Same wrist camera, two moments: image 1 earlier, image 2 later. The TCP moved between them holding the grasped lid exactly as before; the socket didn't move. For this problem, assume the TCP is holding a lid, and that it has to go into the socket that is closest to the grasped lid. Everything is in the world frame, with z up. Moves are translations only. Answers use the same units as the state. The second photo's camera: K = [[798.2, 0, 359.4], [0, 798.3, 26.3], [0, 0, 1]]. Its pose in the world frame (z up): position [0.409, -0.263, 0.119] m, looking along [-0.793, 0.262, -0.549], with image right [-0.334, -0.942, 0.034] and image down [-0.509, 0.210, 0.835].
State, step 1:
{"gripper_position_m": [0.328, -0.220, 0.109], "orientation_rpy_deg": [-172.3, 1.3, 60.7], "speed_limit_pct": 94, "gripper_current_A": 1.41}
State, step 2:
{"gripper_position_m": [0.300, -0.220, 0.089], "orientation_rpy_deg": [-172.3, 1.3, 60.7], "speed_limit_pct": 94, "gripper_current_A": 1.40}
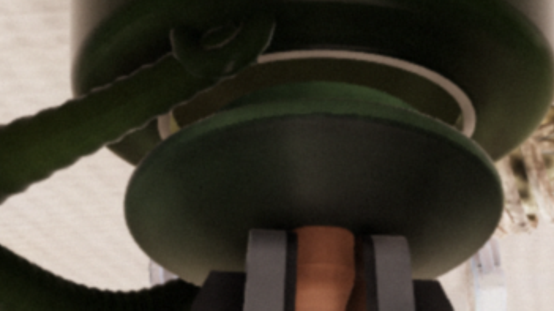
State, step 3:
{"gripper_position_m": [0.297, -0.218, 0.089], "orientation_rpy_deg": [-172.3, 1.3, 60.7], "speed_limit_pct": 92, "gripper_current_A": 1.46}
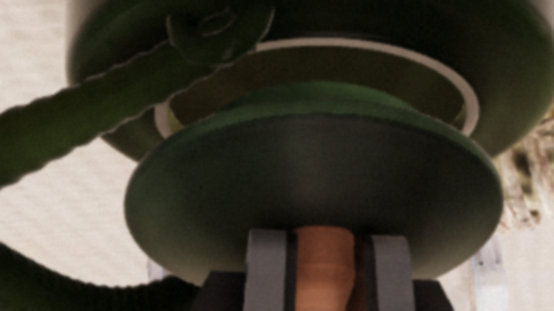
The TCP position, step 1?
[0.328, -0.220, 0.109]
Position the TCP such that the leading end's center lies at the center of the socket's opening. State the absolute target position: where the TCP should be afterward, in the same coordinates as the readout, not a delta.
[0.297, -0.219, 0.083]
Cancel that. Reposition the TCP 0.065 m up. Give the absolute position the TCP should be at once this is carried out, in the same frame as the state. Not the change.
[0.297, -0.218, 0.154]
